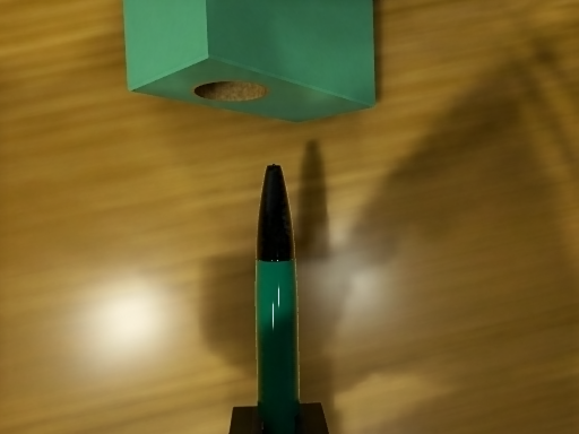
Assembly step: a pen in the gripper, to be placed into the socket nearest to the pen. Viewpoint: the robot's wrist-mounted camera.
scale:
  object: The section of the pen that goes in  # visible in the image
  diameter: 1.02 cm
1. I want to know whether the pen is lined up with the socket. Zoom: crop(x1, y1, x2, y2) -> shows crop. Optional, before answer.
crop(90, 50, 420, 380)
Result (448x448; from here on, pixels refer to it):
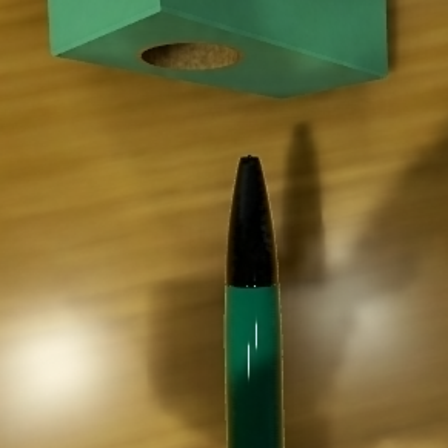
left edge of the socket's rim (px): [141, 58]
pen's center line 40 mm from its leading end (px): [254, 380]
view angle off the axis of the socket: 75°
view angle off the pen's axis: 85°
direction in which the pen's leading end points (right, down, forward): [-0.02, -1.00, -0.05]
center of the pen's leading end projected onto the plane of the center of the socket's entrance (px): [246, 63]
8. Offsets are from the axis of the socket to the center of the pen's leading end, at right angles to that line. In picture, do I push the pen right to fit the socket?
No
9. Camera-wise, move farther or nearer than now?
Nearer
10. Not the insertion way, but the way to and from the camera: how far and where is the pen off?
4.0 mm too far from the camera
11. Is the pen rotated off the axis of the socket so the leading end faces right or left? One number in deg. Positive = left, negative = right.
-1
